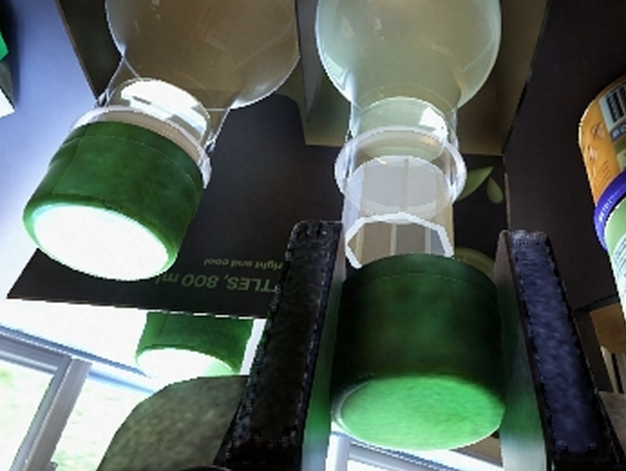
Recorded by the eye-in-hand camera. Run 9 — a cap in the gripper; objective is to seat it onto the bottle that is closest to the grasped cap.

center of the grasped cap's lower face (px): (418, 306)
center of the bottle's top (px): (396, 248)
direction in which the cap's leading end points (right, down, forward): [0.02, -0.67, 0.74]
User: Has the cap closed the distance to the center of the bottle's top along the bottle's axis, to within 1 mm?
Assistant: no
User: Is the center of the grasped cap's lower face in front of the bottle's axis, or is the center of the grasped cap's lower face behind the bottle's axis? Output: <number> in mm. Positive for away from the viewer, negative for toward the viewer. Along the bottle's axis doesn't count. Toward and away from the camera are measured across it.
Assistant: -4.9
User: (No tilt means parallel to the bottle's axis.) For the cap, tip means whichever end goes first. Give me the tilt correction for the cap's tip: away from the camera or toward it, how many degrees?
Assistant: Toward the camera, 6°
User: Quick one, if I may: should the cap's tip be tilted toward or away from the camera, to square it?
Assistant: Toward
